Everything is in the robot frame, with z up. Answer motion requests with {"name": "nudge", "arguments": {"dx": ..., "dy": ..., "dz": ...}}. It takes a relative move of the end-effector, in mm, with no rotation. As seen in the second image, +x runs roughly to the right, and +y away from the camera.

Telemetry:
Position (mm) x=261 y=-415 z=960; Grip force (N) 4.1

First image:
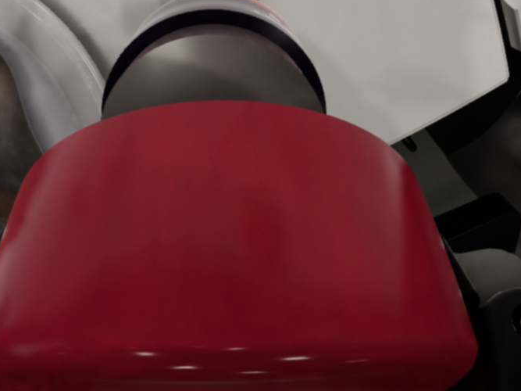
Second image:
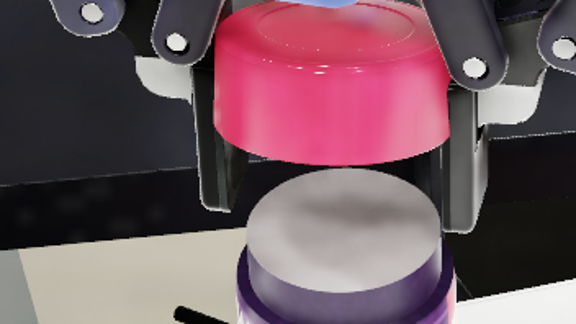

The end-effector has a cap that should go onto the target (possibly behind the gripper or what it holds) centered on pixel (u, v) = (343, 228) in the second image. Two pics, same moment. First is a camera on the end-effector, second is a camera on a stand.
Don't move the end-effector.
{"name": "nudge", "arguments": {"dx": 0, "dy": 0, "dz": 0}}
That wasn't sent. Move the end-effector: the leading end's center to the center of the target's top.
{"name": "nudge", "arguments": {"dx": 1, "dy": -2, "dz": -27}}
